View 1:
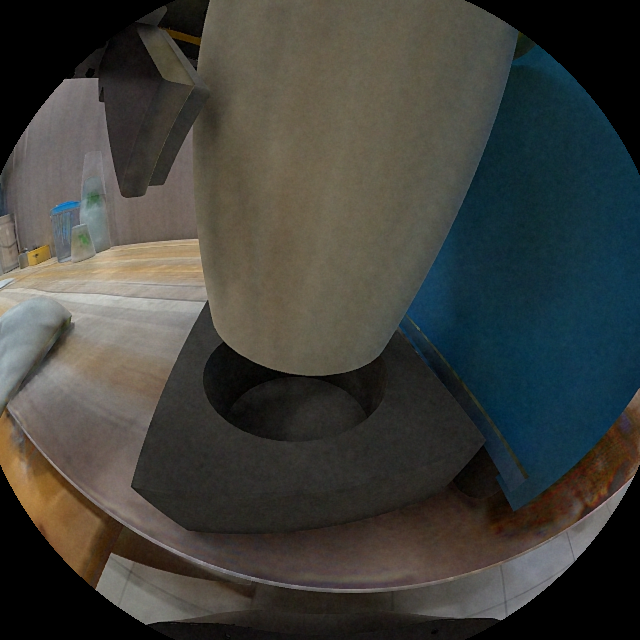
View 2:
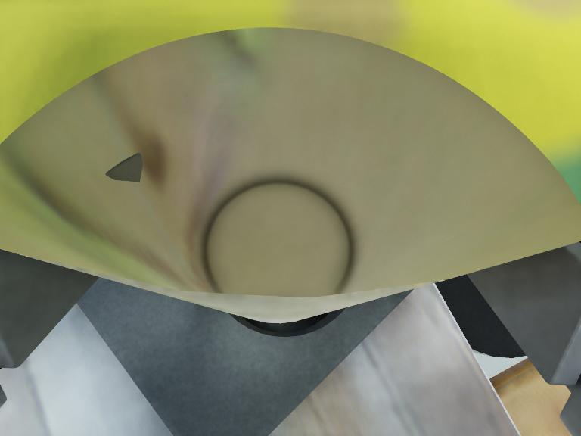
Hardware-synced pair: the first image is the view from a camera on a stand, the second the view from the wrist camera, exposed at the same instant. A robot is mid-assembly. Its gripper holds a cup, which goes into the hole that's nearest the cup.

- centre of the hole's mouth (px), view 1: [295, 363]
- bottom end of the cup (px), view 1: [301, 315]
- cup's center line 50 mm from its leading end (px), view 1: [333, 145]
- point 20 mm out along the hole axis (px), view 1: [295, 310]
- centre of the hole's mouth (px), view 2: [285, 254]
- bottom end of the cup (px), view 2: [278, 244]
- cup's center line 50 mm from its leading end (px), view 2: [279, 167]
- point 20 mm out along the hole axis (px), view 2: [286, 244]
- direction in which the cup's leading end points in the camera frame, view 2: [-0.04, 0.42, 0.91]
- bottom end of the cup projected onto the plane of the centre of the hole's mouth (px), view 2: [278, 253]
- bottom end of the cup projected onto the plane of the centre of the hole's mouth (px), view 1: [300, 359]
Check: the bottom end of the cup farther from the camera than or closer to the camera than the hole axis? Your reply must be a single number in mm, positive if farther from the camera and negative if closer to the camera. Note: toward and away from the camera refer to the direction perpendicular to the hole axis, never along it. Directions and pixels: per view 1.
2
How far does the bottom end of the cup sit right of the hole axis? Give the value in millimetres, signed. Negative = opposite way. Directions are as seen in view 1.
2
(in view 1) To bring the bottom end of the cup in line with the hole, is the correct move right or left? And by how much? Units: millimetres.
left, 2 mm
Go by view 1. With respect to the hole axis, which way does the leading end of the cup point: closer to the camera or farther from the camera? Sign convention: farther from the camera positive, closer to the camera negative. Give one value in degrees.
5
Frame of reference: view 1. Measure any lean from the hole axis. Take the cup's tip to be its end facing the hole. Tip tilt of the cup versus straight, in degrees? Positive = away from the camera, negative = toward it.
+5°
